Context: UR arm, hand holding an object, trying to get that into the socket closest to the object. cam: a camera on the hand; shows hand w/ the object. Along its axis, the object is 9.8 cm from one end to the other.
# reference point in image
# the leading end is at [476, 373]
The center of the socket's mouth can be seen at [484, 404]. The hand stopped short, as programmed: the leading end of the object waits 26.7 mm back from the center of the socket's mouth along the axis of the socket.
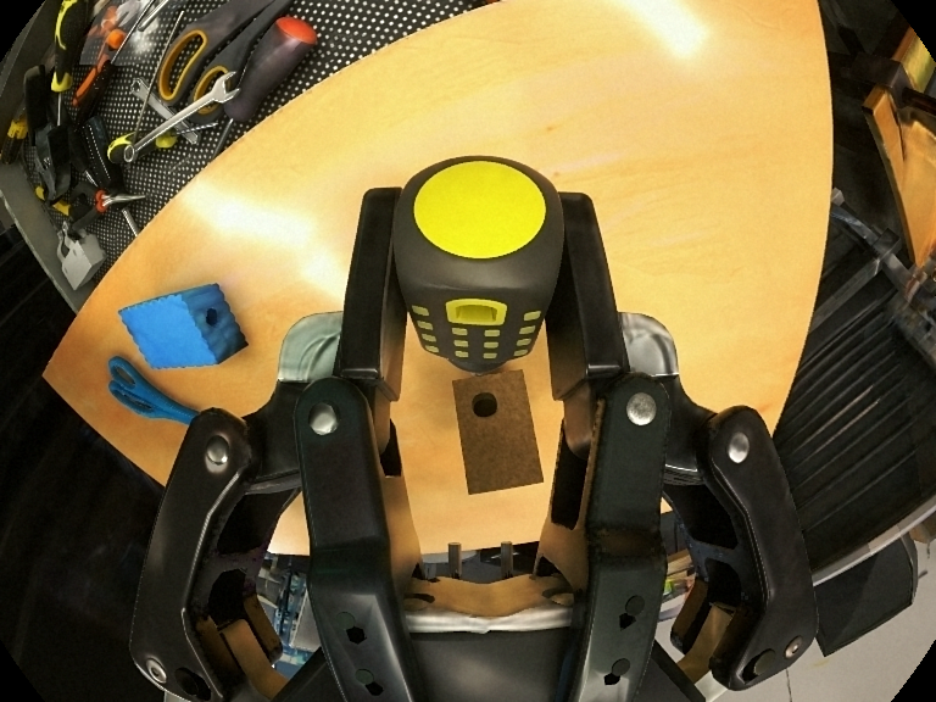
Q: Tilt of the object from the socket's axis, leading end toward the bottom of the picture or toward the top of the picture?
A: up

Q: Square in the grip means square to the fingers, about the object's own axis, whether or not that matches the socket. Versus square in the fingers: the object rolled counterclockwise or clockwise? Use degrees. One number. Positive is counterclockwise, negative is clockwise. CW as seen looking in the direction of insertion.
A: 7

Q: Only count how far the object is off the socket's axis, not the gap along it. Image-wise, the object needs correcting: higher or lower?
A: Lower

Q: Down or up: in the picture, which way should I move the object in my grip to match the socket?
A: down

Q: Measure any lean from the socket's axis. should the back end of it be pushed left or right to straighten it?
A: left

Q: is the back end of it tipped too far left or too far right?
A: right

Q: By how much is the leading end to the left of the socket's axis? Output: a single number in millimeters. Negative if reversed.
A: 2.2

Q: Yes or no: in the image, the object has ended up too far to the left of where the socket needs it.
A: Yes

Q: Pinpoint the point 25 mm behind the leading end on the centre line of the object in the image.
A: [477, 352]

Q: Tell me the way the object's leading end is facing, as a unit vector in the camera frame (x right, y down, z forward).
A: [0.01, 0.33, 0.94]

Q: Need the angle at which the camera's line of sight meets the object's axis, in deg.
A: 16°

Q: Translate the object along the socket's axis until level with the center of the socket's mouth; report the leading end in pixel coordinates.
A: [479, 390]

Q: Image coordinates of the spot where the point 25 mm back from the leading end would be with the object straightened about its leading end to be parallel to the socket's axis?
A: [472, 349]

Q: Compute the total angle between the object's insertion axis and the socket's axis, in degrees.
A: 4°
